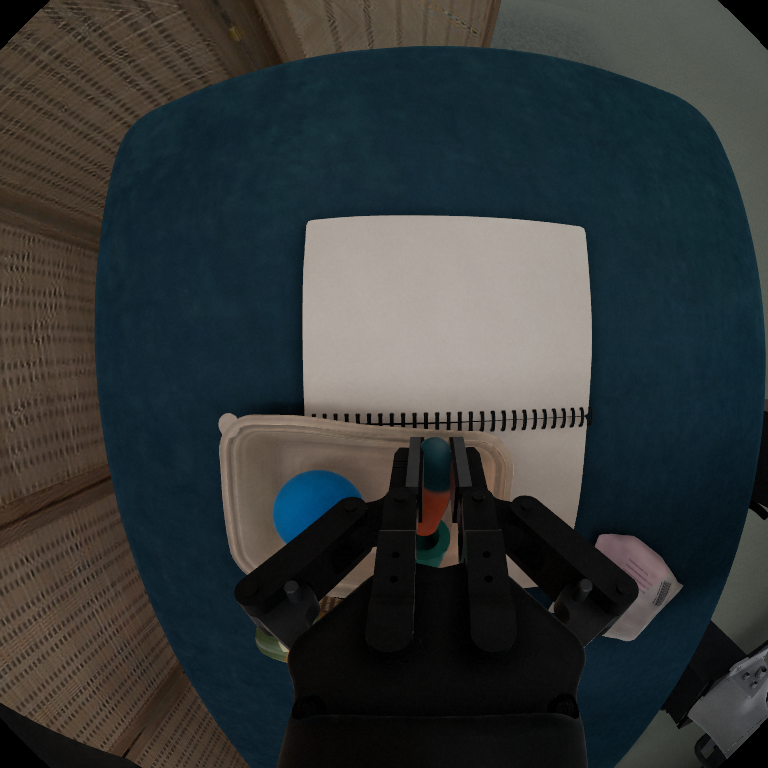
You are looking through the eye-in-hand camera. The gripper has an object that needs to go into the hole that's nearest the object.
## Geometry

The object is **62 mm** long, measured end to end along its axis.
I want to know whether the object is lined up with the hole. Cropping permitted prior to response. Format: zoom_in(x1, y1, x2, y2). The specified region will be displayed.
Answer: zoom_in(340, 390, 510, 560)
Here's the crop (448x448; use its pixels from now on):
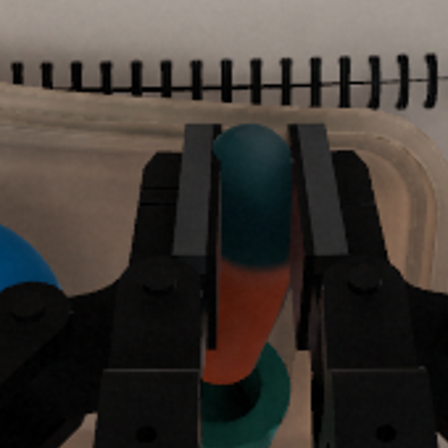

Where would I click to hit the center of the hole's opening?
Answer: (215, 381)

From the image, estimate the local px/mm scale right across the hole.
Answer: 4.5

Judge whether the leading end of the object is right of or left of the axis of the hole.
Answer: left

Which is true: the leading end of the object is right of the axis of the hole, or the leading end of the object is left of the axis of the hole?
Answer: left

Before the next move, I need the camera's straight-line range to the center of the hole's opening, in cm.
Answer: 21.1 cm

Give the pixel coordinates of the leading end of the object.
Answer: (215, 349)

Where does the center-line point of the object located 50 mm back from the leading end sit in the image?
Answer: (263, 185)

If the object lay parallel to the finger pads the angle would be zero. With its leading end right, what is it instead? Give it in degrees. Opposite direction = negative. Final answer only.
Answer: -10

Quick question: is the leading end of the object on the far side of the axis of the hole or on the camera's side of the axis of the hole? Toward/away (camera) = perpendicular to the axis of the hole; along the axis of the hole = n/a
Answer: far side

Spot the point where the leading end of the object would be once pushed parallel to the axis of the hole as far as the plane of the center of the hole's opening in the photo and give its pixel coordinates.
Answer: (208, 373)

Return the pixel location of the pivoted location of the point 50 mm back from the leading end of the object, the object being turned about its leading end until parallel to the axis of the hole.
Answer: (257, 197)

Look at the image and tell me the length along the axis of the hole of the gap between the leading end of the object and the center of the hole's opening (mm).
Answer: 10.4 mm

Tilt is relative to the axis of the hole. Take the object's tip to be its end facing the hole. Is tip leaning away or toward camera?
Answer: toward

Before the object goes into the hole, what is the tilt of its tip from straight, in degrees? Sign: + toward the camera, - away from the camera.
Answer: +4°
